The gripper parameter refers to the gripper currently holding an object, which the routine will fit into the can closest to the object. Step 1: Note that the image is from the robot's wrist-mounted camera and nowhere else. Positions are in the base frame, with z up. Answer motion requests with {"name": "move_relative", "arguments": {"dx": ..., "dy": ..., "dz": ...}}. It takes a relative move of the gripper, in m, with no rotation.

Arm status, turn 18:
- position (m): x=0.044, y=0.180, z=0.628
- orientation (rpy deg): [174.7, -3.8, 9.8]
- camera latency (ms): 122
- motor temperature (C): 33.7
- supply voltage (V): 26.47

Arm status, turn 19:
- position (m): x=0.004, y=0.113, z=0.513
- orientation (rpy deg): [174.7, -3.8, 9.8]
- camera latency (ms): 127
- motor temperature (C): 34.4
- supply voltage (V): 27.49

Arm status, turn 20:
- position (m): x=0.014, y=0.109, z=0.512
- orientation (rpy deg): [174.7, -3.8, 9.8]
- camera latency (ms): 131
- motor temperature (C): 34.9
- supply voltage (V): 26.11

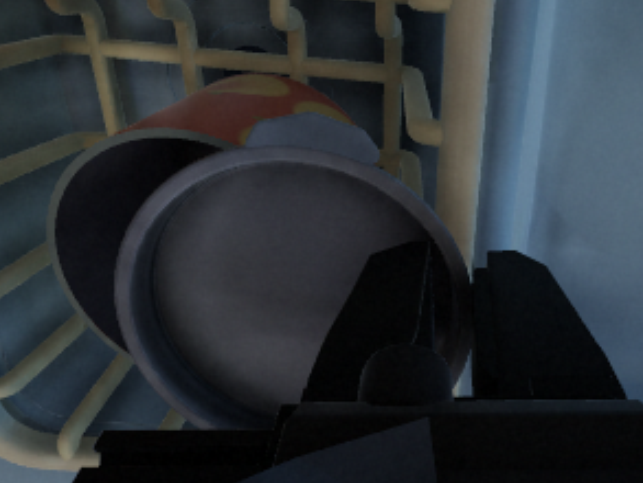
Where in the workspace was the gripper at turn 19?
x=0.004, y=0.113, z=0.513
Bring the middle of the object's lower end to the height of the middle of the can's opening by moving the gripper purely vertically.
{"name": "move_relative", "arguments": {"dx": 0.000, "dy": 0.000, "dz": -0.010}}
